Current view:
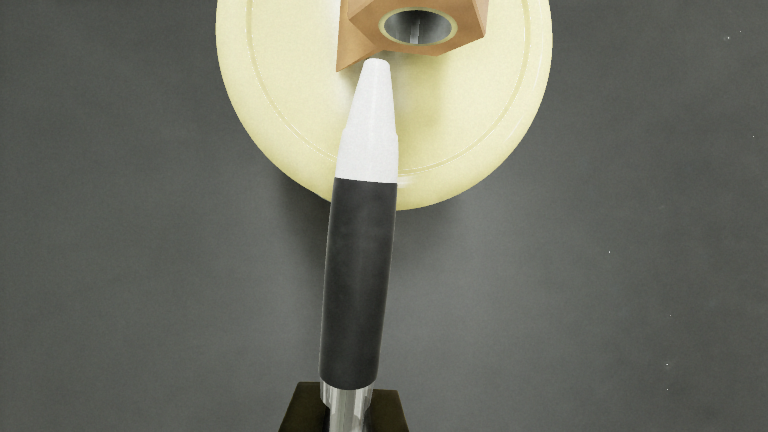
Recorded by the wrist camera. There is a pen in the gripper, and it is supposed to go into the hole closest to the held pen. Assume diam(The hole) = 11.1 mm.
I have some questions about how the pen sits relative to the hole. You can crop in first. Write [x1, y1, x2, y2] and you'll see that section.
[130, 0, 530, 400]
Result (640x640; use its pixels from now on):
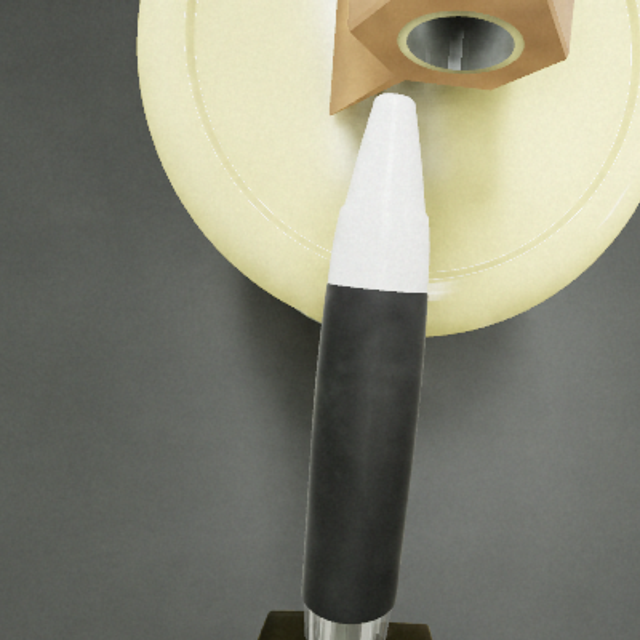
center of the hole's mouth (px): (460,45)
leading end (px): (395,99)
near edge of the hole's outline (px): (465,16)
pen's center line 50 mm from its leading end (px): (352,568)
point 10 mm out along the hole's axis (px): (451,144)
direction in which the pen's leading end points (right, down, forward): [0.10, -0.99, -0.14]
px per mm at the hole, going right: 9.7
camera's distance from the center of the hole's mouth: 6.4 cm
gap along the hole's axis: 7 mm
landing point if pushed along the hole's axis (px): (400,27)
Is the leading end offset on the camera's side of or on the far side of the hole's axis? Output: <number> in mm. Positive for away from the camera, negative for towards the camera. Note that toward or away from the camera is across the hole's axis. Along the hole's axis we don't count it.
-3
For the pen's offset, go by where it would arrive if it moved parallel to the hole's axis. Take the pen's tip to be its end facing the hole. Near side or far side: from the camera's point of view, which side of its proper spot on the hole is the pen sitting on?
Near side
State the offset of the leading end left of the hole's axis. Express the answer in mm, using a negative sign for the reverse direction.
6
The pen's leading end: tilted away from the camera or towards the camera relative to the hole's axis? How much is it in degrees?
towards, 4°
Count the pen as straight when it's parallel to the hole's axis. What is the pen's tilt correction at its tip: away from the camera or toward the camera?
The tip needs 4° away from the camera.
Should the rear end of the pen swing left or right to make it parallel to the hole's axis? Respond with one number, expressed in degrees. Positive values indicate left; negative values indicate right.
-1
